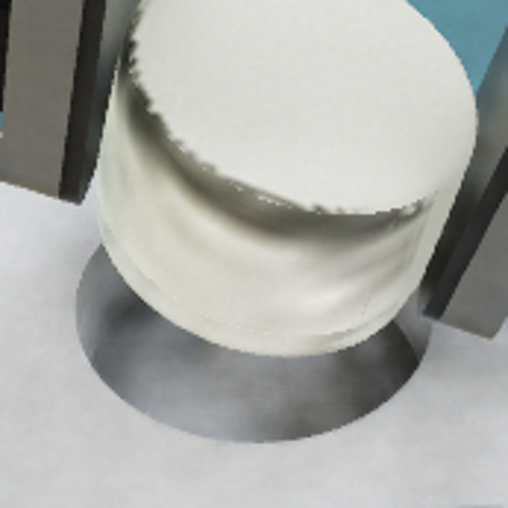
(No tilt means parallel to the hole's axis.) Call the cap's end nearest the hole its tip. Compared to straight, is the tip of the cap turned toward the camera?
No
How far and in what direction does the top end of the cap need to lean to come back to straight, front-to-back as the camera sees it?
5° away from the camera
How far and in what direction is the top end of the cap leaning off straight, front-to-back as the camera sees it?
5° toward the camera
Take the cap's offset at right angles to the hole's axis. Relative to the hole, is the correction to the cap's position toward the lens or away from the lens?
Toward the lens
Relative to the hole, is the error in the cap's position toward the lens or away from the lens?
Away from the lens
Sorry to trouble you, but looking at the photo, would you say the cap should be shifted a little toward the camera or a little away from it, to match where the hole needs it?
toward
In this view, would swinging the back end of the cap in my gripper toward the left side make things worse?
No
